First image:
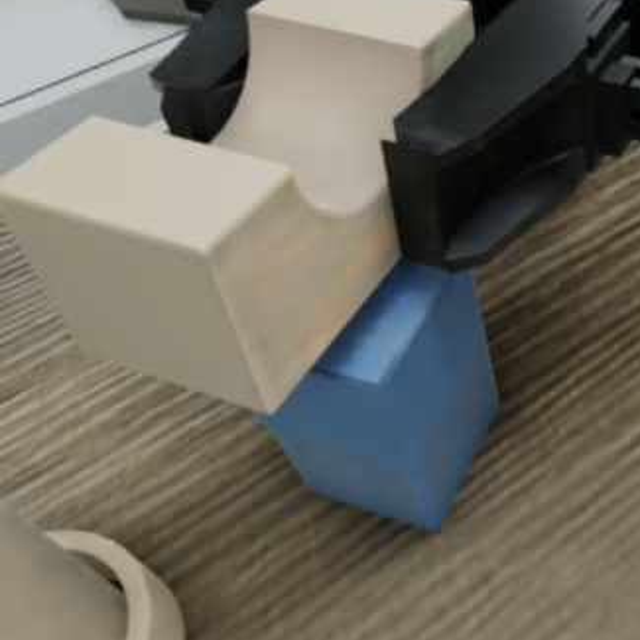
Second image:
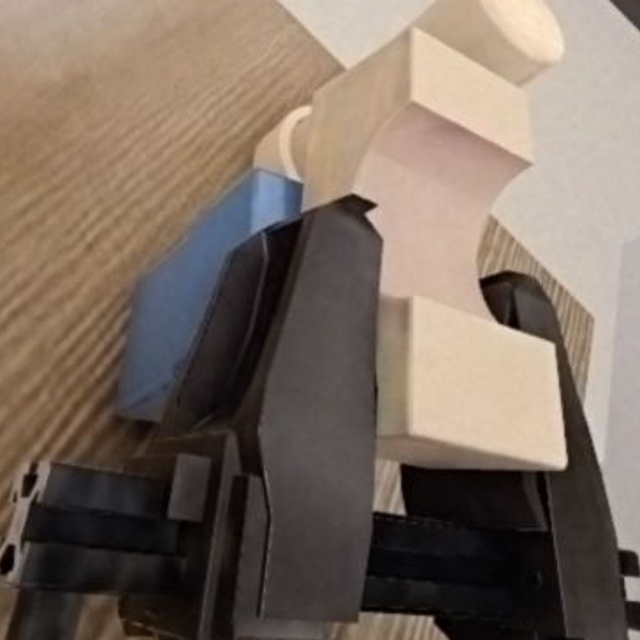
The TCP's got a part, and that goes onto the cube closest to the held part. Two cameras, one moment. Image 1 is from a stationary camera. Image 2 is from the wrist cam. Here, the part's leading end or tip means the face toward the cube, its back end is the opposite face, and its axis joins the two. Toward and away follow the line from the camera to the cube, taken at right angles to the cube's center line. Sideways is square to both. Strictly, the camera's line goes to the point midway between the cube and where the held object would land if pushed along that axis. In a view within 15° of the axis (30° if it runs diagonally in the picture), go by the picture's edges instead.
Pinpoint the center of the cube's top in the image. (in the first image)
(341, 287)
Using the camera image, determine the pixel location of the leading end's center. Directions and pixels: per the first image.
(310, 241)
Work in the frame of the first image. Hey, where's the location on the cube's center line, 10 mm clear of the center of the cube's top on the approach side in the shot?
(324, 246)
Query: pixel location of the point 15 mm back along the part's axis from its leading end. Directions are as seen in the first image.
(288, 162)
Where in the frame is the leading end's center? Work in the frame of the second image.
(362, 264)
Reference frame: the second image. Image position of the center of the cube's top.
(319, 255)
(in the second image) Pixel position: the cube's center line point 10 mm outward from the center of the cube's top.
(353, 233)
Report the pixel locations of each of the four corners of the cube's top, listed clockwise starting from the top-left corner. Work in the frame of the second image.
(252, 161), (376, 207), (389, 354), (245, 318)
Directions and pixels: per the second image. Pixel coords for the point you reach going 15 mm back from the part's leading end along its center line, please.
(421, 243)
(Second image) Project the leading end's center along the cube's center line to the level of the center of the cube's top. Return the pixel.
(342, 276)
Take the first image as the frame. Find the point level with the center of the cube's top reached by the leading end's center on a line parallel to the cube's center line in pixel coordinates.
(321, 266)
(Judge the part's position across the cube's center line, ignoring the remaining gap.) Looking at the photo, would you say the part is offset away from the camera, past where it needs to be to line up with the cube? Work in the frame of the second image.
Yes
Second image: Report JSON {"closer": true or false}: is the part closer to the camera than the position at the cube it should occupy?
{"closer": false}
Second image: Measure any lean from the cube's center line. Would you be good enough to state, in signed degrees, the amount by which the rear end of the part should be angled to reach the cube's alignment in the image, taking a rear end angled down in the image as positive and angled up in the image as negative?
-7°
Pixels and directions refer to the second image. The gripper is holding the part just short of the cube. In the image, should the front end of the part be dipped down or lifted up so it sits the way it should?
down
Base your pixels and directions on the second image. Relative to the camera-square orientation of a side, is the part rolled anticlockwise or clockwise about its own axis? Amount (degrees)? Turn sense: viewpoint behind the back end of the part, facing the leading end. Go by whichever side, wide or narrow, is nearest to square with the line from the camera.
30 degrees clockwise
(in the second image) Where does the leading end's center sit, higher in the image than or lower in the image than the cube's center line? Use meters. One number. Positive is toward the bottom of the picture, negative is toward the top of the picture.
+0.0055
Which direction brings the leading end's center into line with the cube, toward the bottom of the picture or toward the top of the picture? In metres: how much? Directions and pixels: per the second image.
0.0055 m up
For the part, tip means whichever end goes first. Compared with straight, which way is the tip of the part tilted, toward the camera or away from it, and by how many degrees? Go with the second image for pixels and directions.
Away from the camera, 4°
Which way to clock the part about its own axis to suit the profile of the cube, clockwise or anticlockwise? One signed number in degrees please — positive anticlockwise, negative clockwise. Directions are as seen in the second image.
+1
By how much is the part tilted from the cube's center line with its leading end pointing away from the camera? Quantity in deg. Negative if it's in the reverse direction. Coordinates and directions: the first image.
-7
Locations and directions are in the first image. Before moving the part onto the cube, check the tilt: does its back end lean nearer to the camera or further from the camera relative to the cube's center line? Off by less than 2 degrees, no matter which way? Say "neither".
further
